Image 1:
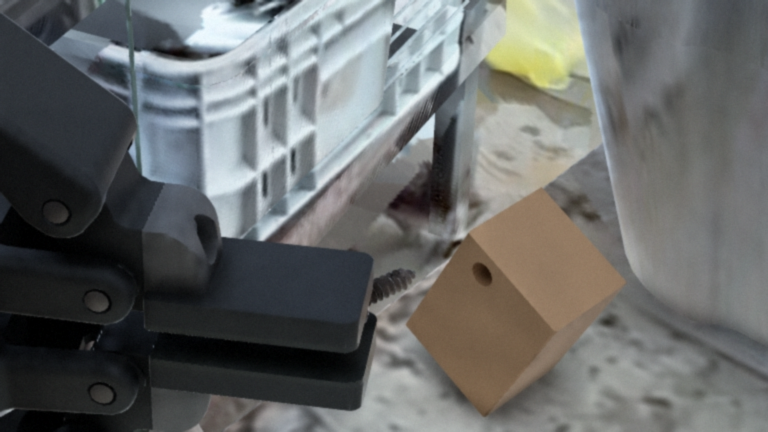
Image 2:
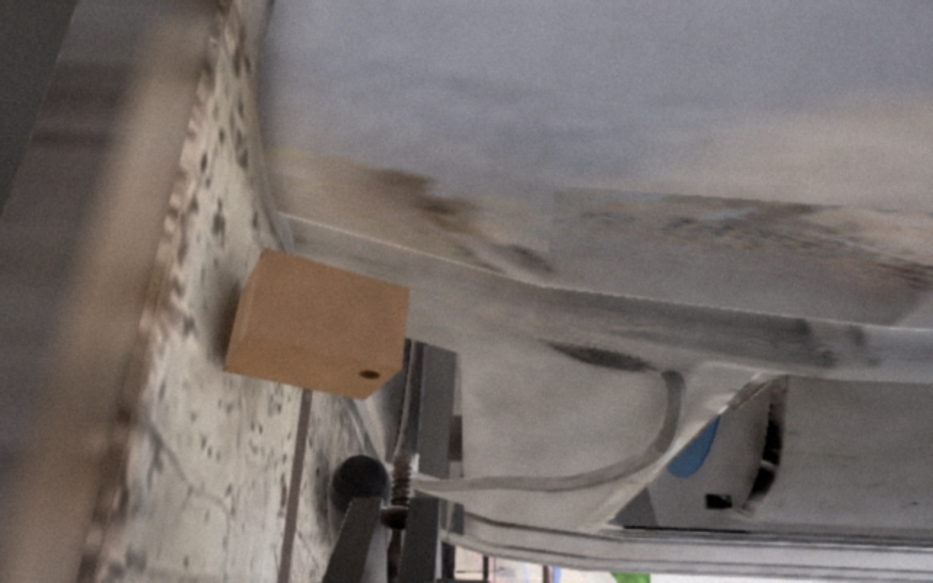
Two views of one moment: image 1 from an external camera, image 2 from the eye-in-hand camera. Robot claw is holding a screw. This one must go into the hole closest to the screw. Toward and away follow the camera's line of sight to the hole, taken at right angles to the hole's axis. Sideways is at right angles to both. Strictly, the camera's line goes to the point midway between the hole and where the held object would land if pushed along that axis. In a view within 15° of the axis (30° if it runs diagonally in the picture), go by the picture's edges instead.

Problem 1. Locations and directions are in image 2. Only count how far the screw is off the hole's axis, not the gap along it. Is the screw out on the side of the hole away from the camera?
No

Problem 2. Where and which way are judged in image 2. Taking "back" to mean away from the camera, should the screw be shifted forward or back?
back

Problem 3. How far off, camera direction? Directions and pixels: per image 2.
1.9 mm too close to the camera.

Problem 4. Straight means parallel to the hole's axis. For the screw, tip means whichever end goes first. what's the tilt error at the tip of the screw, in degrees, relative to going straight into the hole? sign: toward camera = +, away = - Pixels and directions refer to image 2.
-8°

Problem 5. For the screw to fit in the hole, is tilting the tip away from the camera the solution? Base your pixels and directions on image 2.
No

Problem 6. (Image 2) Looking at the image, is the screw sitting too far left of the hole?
No

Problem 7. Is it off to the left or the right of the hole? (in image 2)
right

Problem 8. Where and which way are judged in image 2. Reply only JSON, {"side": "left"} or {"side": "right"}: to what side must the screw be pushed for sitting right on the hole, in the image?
{"side": "left"}
